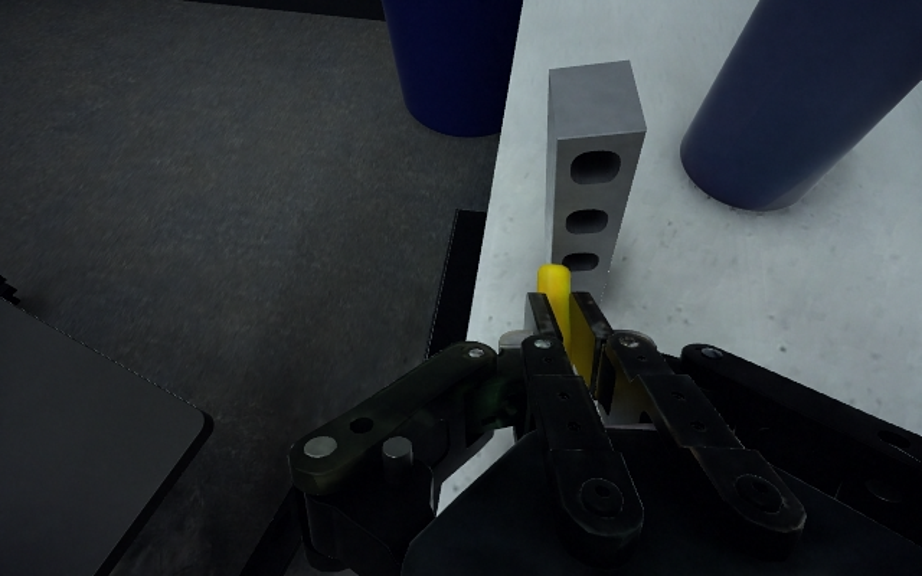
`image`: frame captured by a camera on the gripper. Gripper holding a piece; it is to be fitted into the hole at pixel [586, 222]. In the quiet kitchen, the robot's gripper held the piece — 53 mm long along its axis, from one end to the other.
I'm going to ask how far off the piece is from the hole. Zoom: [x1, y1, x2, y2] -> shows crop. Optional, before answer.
[440, 160, 630, 350]
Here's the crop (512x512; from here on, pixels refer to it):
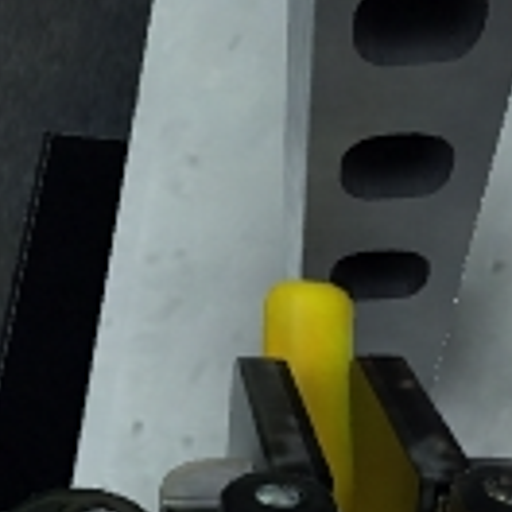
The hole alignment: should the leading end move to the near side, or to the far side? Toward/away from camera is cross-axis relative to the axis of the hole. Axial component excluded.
near side
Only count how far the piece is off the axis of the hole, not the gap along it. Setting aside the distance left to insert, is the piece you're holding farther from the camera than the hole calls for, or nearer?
Farther
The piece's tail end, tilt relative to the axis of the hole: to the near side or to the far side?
far side
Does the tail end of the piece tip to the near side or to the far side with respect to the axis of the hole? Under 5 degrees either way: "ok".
far side
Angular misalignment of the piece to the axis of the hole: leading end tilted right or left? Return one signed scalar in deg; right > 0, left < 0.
6
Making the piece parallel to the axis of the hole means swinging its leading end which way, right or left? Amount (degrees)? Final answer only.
6 degrees left
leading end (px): (308, 288)
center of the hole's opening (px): (395, 169)
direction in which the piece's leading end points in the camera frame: [0.06, -0.96, 0.27]
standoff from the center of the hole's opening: 6.0 mm
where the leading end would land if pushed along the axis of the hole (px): (305, 252)
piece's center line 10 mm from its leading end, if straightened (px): (314, 349)
